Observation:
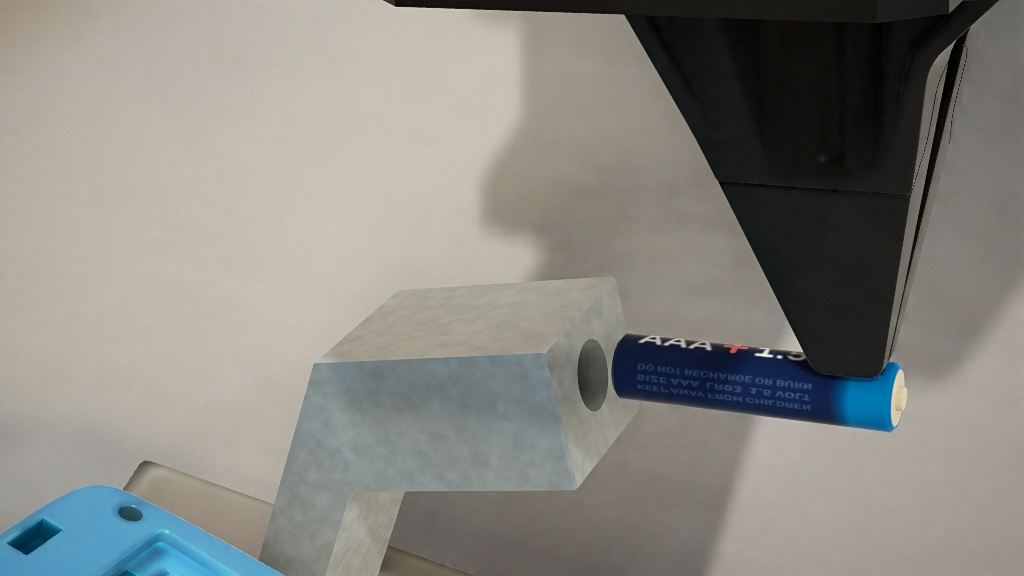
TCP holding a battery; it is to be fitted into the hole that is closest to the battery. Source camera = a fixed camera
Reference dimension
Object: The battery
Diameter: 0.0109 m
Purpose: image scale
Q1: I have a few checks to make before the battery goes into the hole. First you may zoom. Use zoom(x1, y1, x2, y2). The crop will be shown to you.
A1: zoom(460, 180, 850, 570)
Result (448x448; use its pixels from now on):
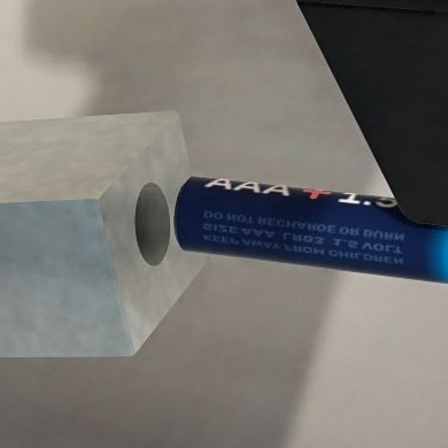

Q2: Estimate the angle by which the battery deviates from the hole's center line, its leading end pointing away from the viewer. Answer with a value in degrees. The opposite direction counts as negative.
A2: -4

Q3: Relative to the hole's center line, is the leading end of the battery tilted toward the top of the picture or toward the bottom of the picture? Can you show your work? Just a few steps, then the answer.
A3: Leading end at [186, 212]
30 mm back along its center line: [389, 236]
If it were straight, that would be at [386, 204]
The difference has a component of 32.3 px toward the bottom of the picture
At about 7.3 px/mm, that's 32.3 / 7.3 = 4.4 mm
Its rear end leans asin(4.4 / 30) = 8° that way, so its leading end points toward the top of the picture
Answer: up

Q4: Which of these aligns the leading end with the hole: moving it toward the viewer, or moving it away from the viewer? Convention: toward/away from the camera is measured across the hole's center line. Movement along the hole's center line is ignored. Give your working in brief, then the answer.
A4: Leading end at [186, 212], hole at [152, 224]
Gap along the axis ≈ 5.6 mm
Pushed straight in, it lands at [150, 214]
Its miss has a component of 2.0 px toward the viewer
Scale that way ≈ 2.92 px/mm
Offset = 2.0 / 2.92 = 0.7 mm
Answer: away
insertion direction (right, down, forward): [-0.89, 0.06, 0.46]
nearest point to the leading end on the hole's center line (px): [188, 222]
